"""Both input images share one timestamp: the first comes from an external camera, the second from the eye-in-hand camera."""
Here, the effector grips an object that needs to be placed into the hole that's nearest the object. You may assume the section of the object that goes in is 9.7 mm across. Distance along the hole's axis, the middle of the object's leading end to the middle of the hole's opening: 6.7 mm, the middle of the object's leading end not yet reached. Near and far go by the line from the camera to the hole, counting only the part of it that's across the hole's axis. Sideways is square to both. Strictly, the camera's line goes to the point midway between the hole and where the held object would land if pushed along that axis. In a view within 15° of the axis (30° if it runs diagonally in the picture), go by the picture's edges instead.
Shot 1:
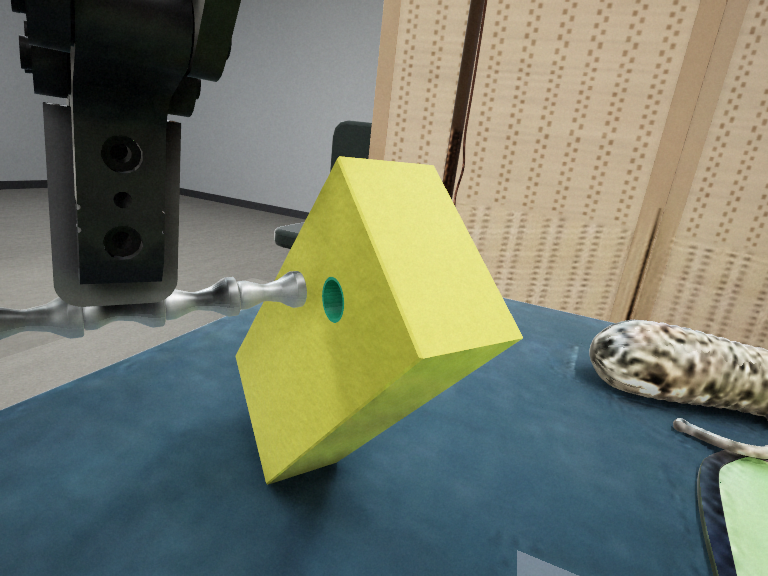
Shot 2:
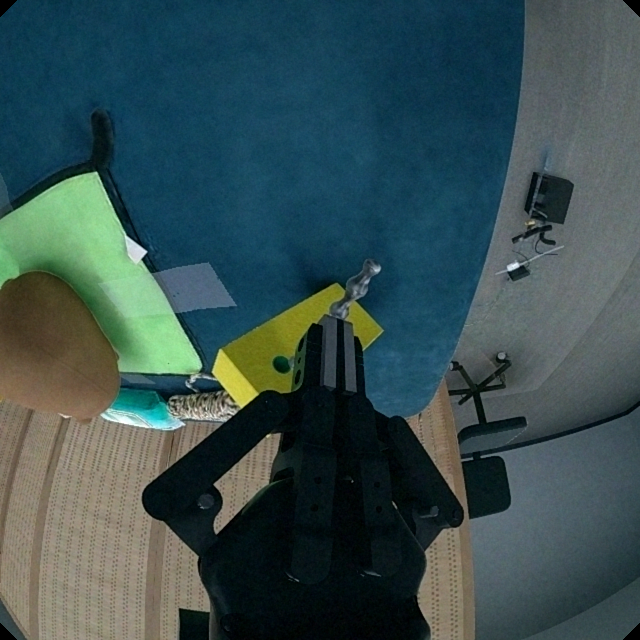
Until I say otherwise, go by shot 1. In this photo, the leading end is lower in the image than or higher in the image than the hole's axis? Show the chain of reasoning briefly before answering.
Leading end at (300, 288), hole at (332, 299)
Gap along the axis ≈ 6.7 mm
Pushed straight in, it lands at (322, 286)
Its miss has a component of 13.7 px up in the image
Scale that way ≈ 3.66 px/mm
Offset = 13.7 / 3.66 = 3.7 mm
So: Higher
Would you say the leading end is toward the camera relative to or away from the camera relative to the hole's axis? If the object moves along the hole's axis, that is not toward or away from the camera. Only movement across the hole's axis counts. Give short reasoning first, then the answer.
Shot 1: leading end at (300, 288), hole at (332, 299)
Shot 2: leading end at (295, 364), hole at (281, 364)
Let g be the gap along the axis, d the offset away from shot 1's camera, and s the offset downward in shot 1
s ≈ -3.8 mm
In shot 1 it looks 8.4 mm out along the axis: 0.89 g + 0.46 d + 0.01 s = 8.4
In shot 2 it looks 6.4 mm across the axis (right is positive): 0.68 d - 0.73 s = 6.4
Solving: g = 6.7 mm, d = 5.3 mm
So: Away
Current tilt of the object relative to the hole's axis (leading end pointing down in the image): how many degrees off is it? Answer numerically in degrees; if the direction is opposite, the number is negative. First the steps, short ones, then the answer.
Leading end at (300, 288)
50 mm back along its center line: (80, 312)
If it were straight, that would be at (80, 306)
The difference has a component of 5.9 px down in the image
At about 4.74 px/mm, that's 5.9 / 4.74 = 1.2 mm
Its back end leans asin(1.2 / 50) = 1° that way, so its leading end points up in the image
So: -1
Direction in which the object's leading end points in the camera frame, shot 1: [0.83, -0.10, 0.55]
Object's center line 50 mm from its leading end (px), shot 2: (335, 313)
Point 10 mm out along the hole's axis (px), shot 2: (287, 356)
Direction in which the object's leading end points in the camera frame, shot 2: [-0.44, 0.59, 0.68]
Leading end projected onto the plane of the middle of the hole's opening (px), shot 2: (291, 369)
